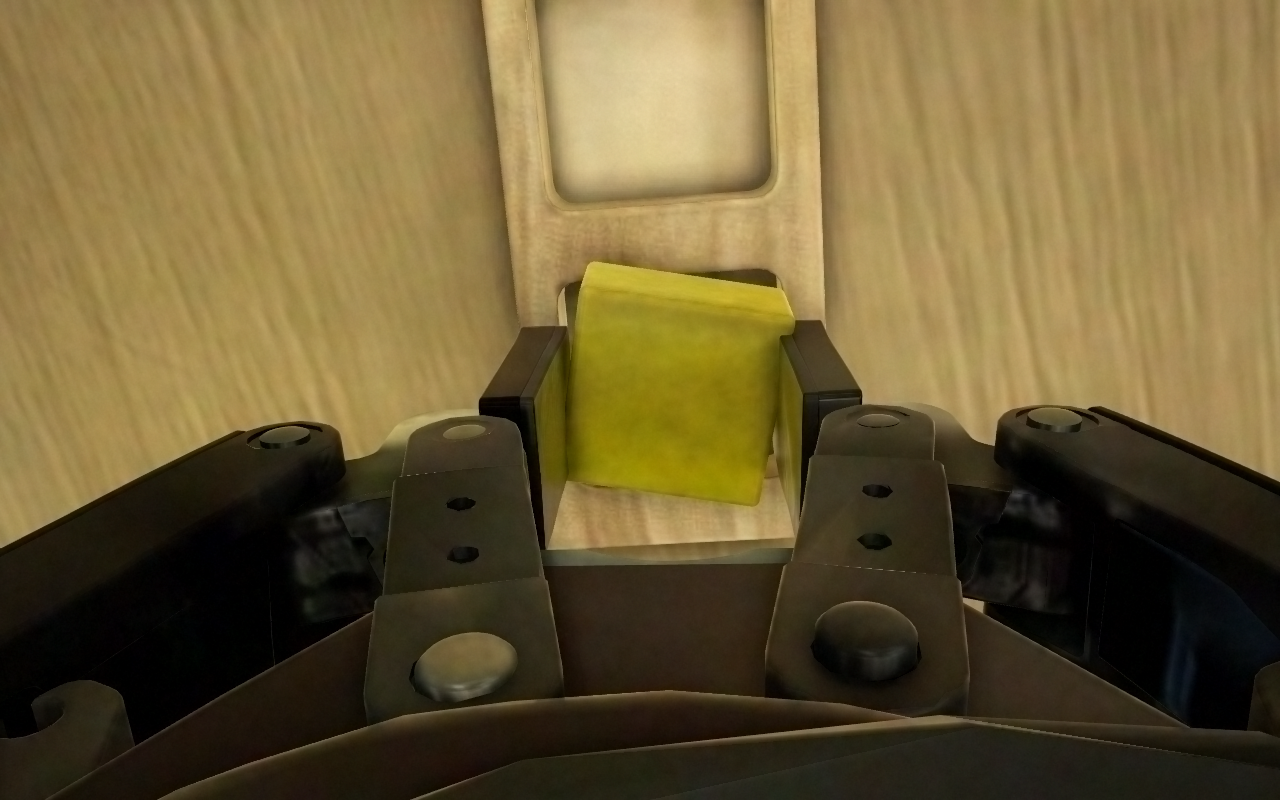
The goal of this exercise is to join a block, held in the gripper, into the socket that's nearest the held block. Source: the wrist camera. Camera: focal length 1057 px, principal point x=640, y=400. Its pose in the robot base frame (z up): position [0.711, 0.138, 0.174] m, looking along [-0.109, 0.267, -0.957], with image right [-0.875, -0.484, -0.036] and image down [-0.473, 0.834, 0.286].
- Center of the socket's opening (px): x=676, y=381
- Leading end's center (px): x=672, y=365
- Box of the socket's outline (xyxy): [554, 266, 792, 489]
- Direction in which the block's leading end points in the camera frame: [0.03, -0.35, 0.94]
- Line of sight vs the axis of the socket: 16°
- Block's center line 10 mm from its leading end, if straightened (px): x=672, y=381
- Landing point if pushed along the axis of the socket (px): x=673, y=342
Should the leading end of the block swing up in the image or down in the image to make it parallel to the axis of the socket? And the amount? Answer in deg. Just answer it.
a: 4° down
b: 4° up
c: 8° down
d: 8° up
a
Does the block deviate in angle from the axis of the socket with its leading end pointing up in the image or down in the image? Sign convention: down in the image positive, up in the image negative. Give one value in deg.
-4
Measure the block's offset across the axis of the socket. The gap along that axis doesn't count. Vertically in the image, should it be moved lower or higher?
Lower
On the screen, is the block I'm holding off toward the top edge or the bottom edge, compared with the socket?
top
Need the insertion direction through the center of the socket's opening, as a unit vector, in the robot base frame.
[0.00, 0.00, -1.00]
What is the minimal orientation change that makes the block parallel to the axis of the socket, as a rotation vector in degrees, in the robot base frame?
[3, 2, 0]
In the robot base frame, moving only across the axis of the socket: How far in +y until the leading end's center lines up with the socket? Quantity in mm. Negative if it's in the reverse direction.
+6.0
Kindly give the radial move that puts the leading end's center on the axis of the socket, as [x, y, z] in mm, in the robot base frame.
[-4.0, 6.0, 0.0]
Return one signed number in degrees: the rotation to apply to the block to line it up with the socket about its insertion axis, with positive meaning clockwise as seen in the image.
-12
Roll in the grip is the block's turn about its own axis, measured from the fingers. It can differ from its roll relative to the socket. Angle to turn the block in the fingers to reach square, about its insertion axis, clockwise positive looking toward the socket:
-10°
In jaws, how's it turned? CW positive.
+10°
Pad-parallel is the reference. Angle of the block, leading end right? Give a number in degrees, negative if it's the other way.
0
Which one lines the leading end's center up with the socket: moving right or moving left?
Right
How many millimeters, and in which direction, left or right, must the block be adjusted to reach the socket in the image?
0.6 mm, right
